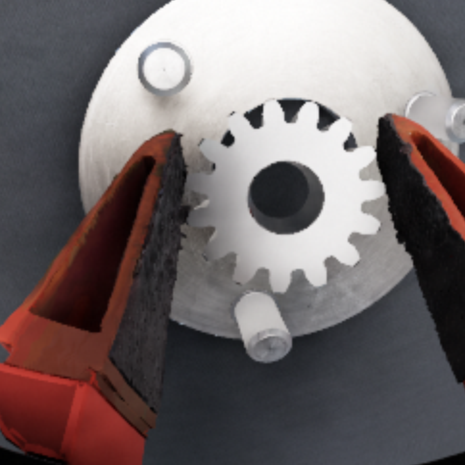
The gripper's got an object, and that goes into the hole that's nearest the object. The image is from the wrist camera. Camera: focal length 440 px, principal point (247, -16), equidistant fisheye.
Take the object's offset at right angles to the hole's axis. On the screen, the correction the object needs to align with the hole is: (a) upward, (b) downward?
(b) downward
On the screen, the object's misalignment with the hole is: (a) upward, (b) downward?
(a) upward
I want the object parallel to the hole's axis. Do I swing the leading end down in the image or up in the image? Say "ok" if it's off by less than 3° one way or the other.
Up
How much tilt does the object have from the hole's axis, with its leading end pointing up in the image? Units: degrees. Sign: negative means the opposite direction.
-14
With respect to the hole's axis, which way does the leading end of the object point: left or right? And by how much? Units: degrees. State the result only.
Right, 11°
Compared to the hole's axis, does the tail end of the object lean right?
No
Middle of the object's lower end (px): (279, 190)
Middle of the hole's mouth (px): (289, 173)
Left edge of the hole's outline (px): (212, 176)
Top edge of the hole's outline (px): (289, 98)
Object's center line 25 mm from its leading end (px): (285, 197)
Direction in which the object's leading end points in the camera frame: [0.02, 0.39, 0.92]
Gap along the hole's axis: 0.030 m
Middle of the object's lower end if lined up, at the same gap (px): (318, 200)
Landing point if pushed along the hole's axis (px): (256, 163)
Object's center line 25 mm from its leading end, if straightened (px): (308, 223)
